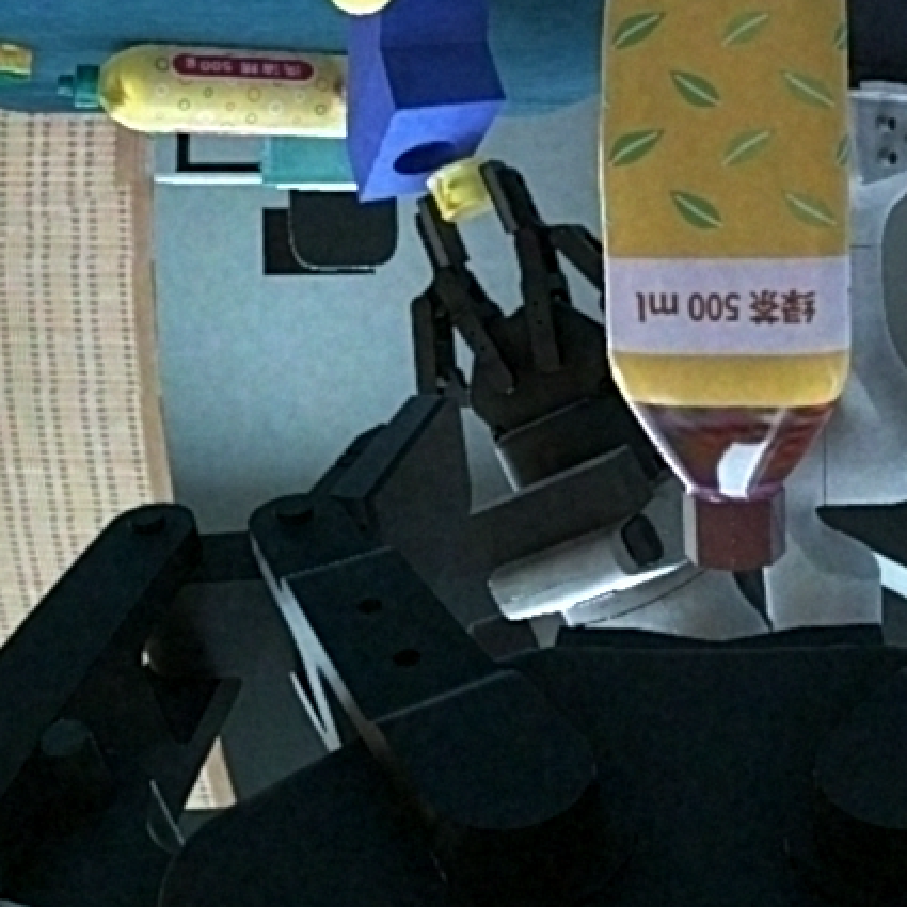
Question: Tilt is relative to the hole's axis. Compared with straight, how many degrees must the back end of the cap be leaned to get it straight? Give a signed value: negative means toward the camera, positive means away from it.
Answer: -8°
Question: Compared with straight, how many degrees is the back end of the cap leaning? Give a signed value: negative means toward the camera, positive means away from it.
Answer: +8°
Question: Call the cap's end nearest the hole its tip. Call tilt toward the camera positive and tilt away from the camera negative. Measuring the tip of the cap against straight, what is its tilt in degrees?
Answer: +8°
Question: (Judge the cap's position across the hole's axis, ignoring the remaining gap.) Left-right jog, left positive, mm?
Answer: 14.0 mm
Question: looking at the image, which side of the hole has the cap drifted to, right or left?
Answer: right
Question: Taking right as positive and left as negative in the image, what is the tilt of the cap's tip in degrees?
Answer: -4°
